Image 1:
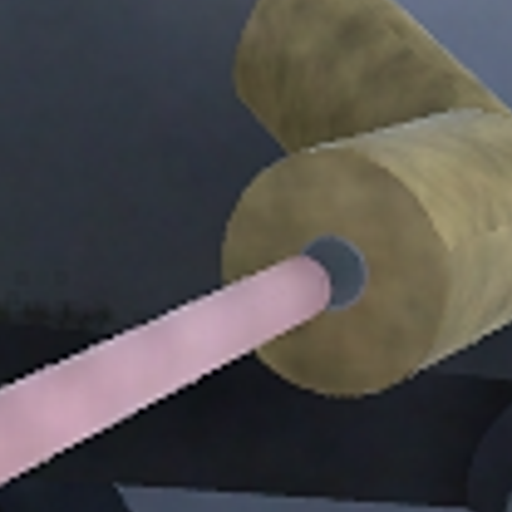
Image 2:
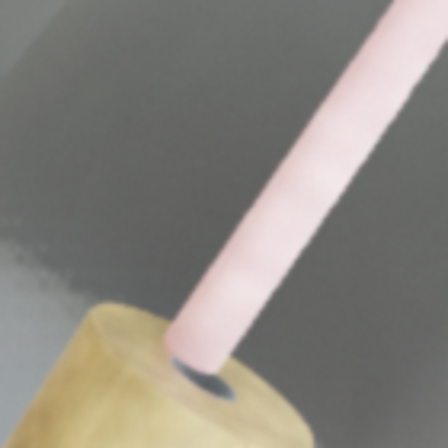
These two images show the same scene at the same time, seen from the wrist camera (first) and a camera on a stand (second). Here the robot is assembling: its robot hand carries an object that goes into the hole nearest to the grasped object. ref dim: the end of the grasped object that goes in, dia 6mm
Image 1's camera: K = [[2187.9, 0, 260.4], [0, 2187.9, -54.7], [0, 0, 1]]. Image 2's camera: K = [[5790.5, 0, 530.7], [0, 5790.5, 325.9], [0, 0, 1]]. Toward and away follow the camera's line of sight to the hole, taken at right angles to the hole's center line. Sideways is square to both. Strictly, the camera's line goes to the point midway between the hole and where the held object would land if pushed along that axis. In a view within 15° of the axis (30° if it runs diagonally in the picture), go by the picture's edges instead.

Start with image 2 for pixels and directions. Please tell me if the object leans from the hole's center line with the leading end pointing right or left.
left
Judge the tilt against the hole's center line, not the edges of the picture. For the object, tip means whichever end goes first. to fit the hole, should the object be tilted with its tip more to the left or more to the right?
right
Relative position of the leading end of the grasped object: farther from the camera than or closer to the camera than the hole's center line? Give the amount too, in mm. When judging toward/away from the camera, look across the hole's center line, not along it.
2.4 mm farther
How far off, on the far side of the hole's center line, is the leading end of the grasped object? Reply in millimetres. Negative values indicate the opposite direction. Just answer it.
2.4
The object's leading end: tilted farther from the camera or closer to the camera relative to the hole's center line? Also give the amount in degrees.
5.2° farther
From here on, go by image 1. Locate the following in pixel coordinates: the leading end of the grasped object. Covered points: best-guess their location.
(302, 287)
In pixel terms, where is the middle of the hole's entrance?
(331, 272)
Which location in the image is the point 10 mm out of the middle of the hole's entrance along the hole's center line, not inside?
(287, 290)
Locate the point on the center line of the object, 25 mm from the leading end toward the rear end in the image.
(205, 334)
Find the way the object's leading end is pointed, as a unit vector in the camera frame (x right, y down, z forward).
[0.35, -0.02, 0.94]
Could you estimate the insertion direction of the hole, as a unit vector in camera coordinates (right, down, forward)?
[0.44, -0.03, 0.90]
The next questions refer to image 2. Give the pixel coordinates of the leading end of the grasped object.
(190, 353)
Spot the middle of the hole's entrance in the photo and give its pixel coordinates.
(203, 378)
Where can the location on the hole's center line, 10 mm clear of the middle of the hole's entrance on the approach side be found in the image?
(260, 289)
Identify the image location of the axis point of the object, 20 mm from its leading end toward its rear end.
(307, 183)
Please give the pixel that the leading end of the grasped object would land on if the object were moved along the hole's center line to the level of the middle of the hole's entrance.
(186, 359)
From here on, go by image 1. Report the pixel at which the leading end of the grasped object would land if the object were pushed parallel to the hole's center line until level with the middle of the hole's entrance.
(304, 286)
